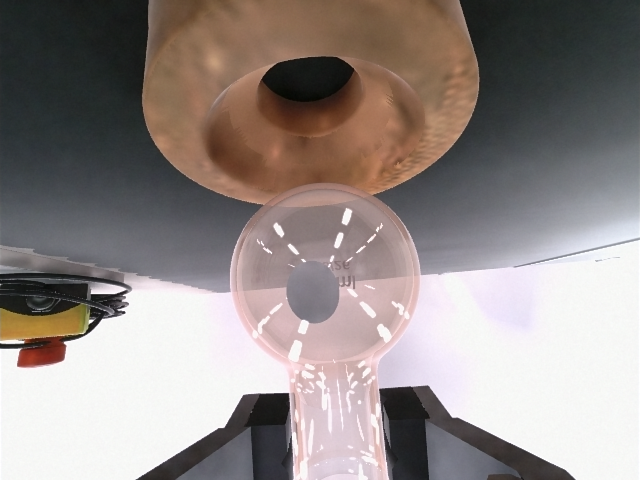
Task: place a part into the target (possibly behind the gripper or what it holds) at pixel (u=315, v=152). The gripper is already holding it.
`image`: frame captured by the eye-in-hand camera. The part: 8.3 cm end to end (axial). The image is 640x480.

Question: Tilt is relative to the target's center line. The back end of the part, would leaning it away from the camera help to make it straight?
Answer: No
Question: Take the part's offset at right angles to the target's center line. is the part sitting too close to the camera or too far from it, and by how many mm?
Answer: too far from the camera, 7.7 mm
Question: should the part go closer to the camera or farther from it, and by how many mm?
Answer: closer to the camera, 7.7 mm
